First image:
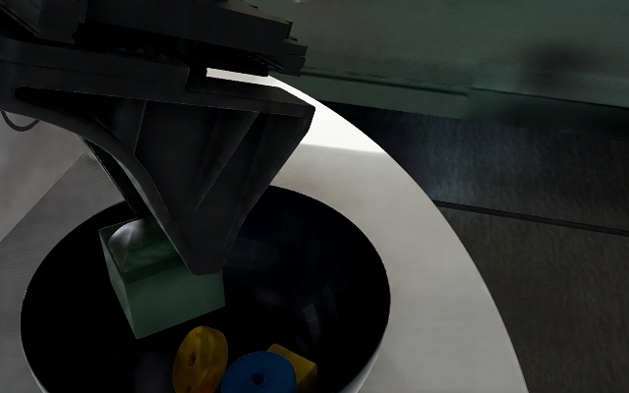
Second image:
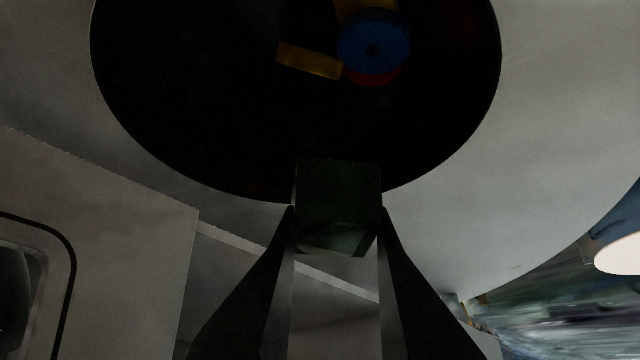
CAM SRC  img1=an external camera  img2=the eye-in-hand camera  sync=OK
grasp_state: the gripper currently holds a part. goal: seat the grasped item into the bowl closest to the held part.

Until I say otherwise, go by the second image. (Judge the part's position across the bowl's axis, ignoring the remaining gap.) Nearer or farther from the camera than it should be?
farther
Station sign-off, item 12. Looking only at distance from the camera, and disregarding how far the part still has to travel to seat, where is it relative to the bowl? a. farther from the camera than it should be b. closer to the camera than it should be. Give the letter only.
a
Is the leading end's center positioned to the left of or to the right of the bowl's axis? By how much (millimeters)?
15.8 mm right
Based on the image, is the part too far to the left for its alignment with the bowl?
No
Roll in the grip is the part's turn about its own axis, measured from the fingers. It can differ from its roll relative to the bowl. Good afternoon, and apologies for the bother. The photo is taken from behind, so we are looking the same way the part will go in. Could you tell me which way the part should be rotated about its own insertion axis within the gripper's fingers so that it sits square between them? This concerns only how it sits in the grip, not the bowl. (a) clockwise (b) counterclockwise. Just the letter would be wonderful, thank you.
b
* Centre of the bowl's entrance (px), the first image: (211, 282)
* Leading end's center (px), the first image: (167, 294)
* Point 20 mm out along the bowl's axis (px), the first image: (208, 250)
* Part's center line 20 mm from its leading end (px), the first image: (161, 259)
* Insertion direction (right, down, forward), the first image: [-0.03, 0.81, 0.59]
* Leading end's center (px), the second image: (332, 182)
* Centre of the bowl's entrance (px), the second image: (299, 108)
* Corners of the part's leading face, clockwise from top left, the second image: (297, 155), (379, 162), (361, 204), (291, 198)
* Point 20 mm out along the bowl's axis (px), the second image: (297, 143)
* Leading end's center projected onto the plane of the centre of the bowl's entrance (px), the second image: (331, 148)
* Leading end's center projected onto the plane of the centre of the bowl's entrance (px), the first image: (172, 328)
